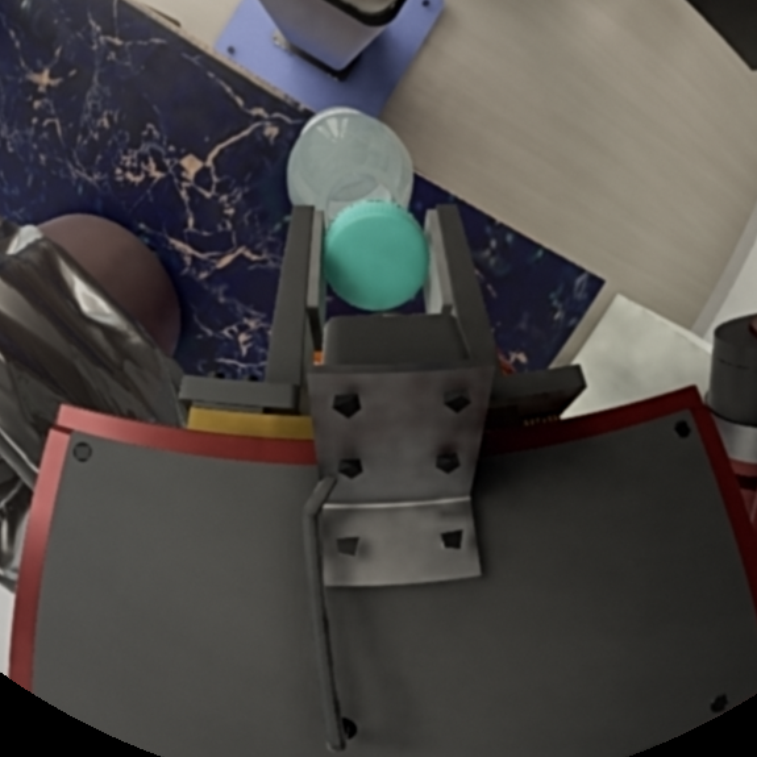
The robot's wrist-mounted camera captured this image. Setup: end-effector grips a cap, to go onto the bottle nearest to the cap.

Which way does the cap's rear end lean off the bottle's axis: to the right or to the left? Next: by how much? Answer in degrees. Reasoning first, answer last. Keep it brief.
Leading end at (374, 248)
10 mm back along its center line: (376, 256)
If it were straight, that would be at (378, 258)
The difference has a component of 1.5 px to the left
At about 3.22 px/mm, that's 1.5 / 3.22 = 0.5 mm
Its rear end leans asin(0.5 / 10) = 3° that way, so its leading end points to the right
Answer: 3 deg left
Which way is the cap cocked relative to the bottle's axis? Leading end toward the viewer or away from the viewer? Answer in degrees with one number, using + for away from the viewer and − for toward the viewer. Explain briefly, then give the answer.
Leading end at (374, 248)
10 mm back along its center line: (376, 256)
If it were straight, that would be at (378, 258)
The difference has a component of 2.4 px toward the viewer
At about 2.97 px/mm, that's 2.4 / 2.97 = 0.8 mm
Its rear end leans asin(0.8 / 10) = 5° that way, so its leading end points away from the viewer
Answer: 5
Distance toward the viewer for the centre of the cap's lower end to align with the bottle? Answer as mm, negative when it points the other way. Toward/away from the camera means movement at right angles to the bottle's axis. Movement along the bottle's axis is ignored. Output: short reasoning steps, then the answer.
Leading end at (374, 248), bottle at (359, 206)
Gap along the axis ≈ 28.0 mm
Pushed straight on, it lands at (366, 224)
Its miss has a component of 19.7 px away from the viewer
Scale that way ≈ 2.48 px/mm
Offset = 19.7 / 2.48 = 7.9 mm
Answer: 7.9
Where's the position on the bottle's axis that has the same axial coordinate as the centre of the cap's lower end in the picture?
(366, 226)
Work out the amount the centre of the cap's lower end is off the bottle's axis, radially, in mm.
7.9
